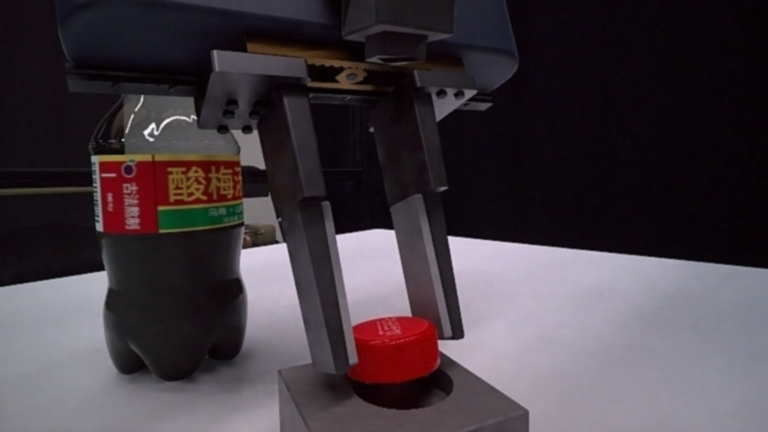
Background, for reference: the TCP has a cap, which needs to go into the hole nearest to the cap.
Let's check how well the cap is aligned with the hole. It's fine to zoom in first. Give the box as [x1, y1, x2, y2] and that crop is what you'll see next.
[320, 232, 520, 432]
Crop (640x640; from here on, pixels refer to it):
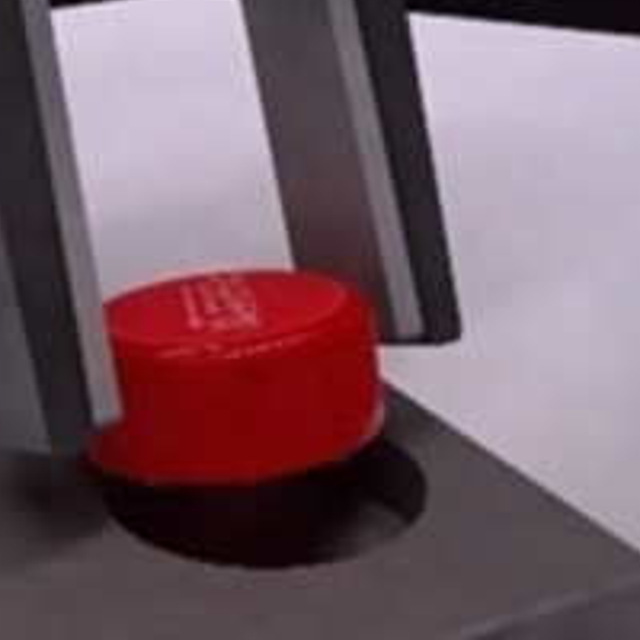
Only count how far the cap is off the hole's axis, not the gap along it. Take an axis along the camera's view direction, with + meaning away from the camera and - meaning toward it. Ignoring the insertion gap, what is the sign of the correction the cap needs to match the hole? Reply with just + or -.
-
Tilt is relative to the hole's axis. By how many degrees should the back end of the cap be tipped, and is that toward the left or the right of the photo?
5°, toward the right.
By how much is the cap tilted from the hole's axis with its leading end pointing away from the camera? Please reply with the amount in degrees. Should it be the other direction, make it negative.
-5
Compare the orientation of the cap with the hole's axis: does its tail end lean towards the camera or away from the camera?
Away
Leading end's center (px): [233, 428]
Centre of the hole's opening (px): [263, 481]
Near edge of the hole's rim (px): [266, 568]
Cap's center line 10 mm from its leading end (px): [223, 328]
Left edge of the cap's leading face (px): [85, 441]
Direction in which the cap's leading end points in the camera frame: [0.10, 0.99, 0.02]
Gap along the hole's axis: 3.9 mm
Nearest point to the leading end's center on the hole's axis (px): [263, 442]
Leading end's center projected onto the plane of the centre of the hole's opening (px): [234, 465]
